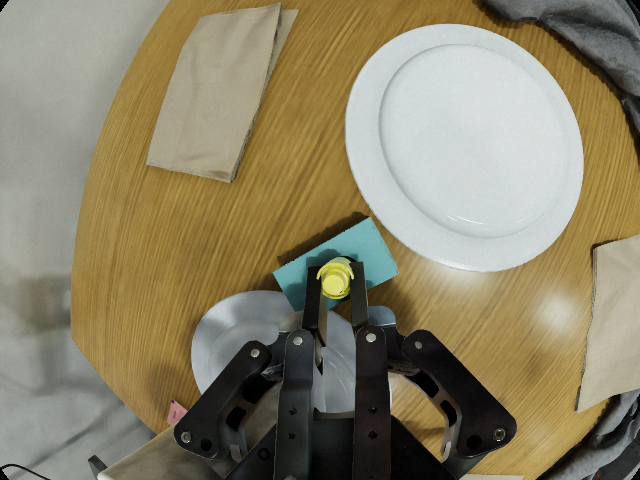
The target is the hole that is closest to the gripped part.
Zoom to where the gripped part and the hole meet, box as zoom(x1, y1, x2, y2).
zoom(280, 200, 380, 300)
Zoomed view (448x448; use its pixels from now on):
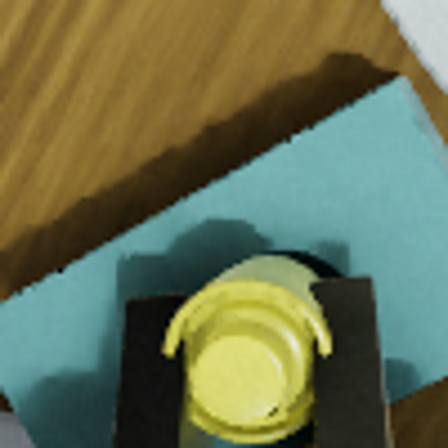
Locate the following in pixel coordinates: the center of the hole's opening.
x=287, y=323
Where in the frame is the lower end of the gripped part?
x=271, y=315
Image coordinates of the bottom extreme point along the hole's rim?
x=286, y=394
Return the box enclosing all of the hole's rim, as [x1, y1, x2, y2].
[215, 249, 361, 394]
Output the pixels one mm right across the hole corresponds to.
7.9
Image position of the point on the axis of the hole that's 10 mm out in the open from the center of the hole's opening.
x=275, y=340
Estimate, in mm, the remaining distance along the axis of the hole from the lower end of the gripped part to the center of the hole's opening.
Hard to tell from nearly end-on: roughly 0 to 9 mm. A side view would settle it.
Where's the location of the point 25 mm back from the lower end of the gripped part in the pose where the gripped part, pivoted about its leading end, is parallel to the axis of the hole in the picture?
x=232, y=363
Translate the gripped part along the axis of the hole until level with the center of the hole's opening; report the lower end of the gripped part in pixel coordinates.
x=274, y=310
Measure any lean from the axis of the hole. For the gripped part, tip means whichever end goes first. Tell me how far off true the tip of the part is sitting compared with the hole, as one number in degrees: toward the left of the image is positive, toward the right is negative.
2°
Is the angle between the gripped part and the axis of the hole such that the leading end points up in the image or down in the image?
Up
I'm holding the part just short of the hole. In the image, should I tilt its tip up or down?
Down
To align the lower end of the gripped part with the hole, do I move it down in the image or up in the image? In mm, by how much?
Down, 1.5 mm
